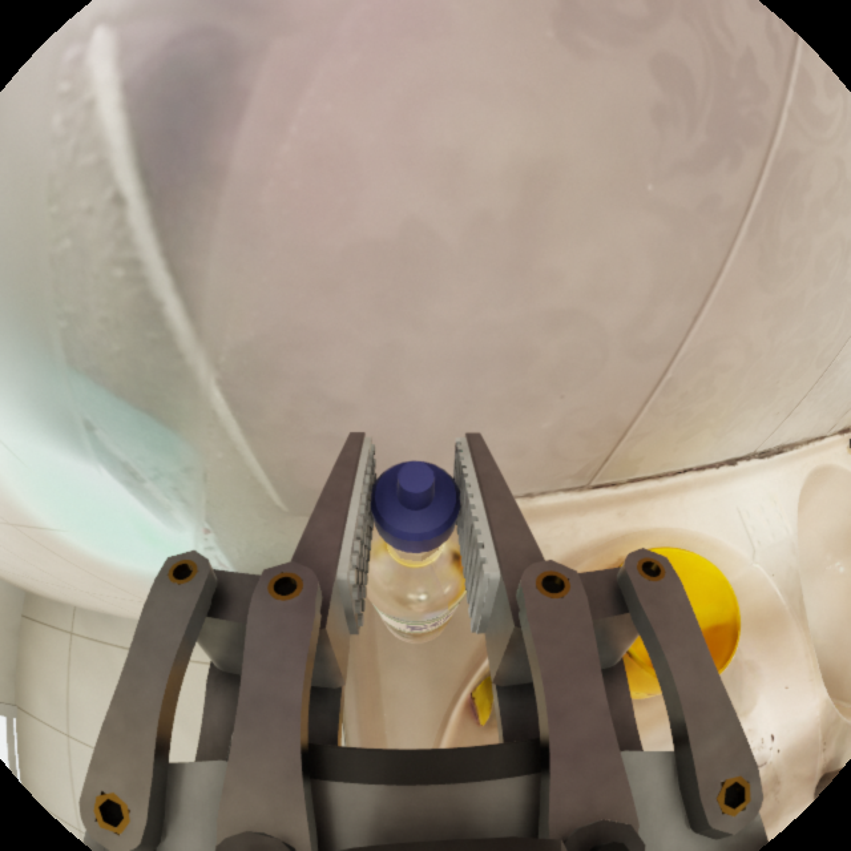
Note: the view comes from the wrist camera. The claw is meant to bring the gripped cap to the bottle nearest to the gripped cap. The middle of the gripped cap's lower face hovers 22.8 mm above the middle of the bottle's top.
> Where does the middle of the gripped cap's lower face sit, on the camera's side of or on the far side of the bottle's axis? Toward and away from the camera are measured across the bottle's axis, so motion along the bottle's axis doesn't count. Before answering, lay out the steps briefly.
Bottom at [415, 513], bottle at [415, 530]
Gap along the axis ≈ 22.8 mm
Pushed straight on, it lands at [415, 540]
Its miss has a component of 9.6 px towards the camera
Scale that way ≈ 2.61 px/mm
Offset = 9.6 / 2.61 = 3.7 mm
Final answer: Camera's side

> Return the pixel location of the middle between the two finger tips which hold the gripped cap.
[415, 470]

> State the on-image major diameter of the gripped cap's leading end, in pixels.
84 px

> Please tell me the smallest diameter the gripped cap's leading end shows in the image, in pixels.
76 px

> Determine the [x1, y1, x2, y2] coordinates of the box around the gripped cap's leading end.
[373, 477, 457, 553]

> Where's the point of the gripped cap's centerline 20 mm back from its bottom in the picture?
[415, 480]

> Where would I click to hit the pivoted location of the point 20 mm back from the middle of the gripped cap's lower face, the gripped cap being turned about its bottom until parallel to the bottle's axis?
[414, 480]
